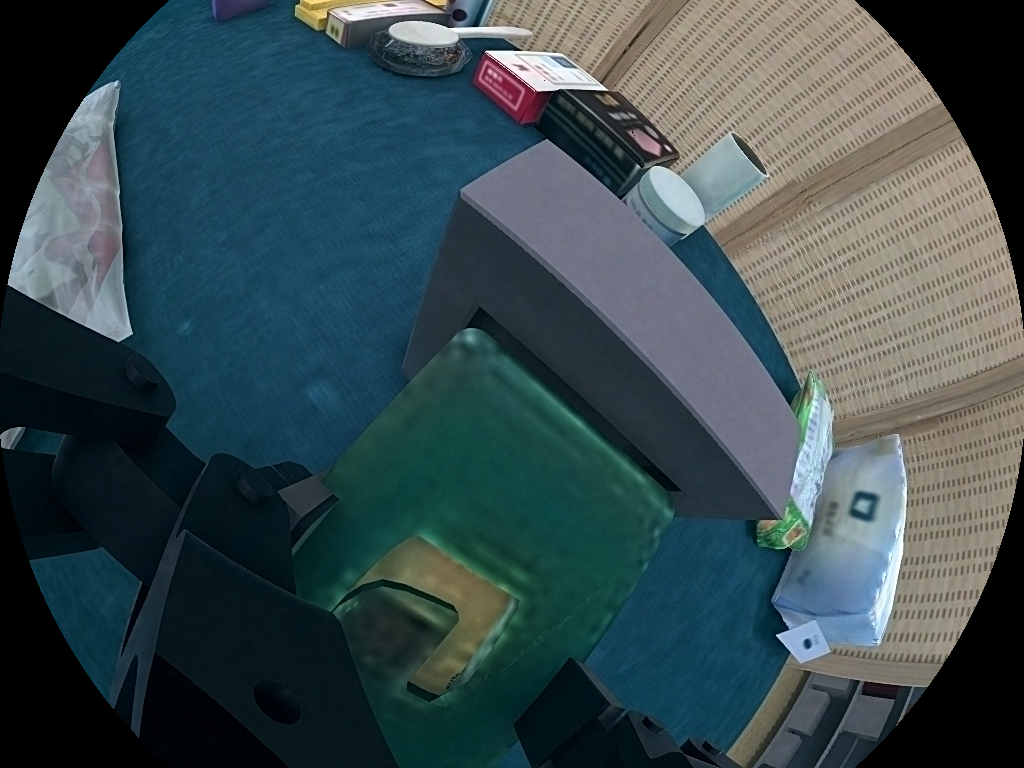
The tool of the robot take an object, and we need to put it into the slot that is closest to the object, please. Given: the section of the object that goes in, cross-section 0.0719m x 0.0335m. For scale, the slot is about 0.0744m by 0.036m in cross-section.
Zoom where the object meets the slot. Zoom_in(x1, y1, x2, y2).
zoom_in(310, 80, 870, 640)
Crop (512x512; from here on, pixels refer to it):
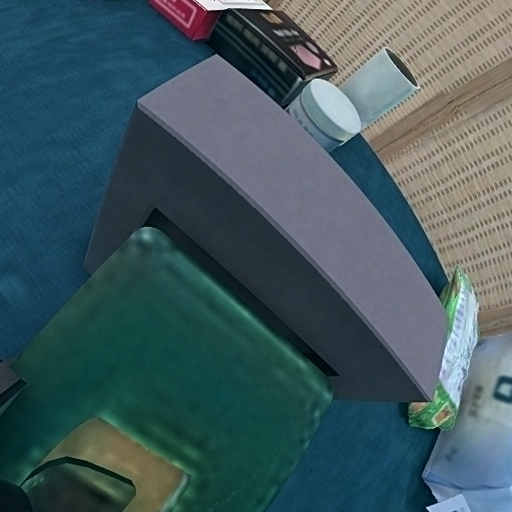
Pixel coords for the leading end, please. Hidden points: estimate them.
(225, 321)
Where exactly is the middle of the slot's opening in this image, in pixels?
(226, 310)
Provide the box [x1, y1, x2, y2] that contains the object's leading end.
[125, 222, 335, 383]
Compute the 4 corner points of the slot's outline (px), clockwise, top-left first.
(150, 202), (340, 376), (272, 375), (122, 249)
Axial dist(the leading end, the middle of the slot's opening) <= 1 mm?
no
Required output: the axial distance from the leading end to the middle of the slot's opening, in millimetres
4.0 mm
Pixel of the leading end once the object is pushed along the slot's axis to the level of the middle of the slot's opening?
(232, 311)
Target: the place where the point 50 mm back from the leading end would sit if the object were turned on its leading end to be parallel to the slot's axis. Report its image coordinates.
(126, 464)
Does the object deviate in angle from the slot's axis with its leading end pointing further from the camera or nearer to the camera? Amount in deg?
0 degrees
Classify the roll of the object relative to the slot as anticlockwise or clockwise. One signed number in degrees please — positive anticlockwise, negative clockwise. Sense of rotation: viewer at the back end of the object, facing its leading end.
1
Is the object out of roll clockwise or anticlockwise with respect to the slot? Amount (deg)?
anticlockwise, 1 degree
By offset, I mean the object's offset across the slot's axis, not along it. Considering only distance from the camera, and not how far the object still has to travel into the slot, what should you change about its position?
Move it farther from the camera
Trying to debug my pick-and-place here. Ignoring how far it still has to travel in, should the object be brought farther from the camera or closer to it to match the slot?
Farther
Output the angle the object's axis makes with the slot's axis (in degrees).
0 degrees
